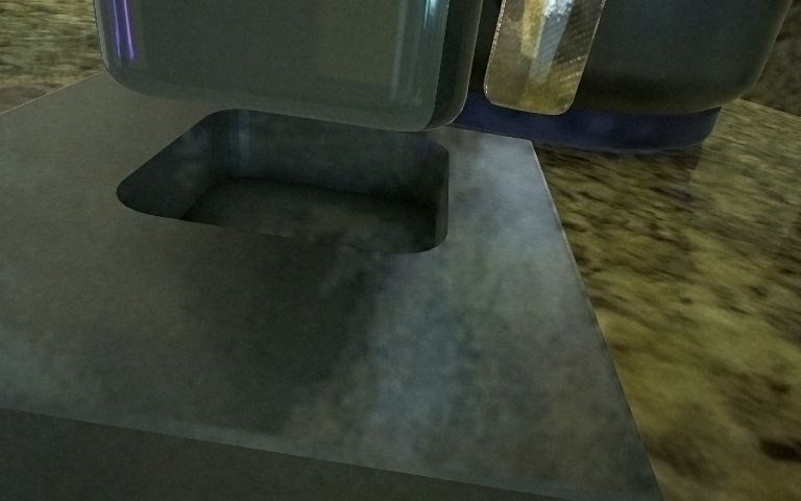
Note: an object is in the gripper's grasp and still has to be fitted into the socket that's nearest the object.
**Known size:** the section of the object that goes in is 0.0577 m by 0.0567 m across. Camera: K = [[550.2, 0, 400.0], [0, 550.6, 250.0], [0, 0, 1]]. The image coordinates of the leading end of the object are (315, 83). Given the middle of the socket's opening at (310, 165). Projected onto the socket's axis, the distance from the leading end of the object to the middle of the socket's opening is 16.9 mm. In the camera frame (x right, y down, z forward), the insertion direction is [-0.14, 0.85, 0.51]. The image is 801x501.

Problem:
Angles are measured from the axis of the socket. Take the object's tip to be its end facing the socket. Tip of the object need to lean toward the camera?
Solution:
No
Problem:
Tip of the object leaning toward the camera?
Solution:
Yes
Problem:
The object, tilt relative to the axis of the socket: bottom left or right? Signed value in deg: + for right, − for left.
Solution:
1
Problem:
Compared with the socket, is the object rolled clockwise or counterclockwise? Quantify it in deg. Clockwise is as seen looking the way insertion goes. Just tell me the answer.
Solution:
Clockwise, 1 degree
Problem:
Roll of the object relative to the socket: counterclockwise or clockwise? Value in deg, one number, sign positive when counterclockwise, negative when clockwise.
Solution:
-1
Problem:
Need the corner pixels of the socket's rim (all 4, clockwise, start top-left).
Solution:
(90, 205), (222, 103), (449, 140), (447, 263)
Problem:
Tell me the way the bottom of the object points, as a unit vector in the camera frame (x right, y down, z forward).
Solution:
[-0.11, 0.87, 0.48]
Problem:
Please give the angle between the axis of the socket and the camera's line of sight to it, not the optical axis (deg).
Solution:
67 degrees
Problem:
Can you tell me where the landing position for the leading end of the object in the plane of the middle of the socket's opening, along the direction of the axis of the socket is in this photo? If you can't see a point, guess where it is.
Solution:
(310, 165)
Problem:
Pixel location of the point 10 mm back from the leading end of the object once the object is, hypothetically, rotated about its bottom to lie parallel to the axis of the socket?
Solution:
(318, 28)
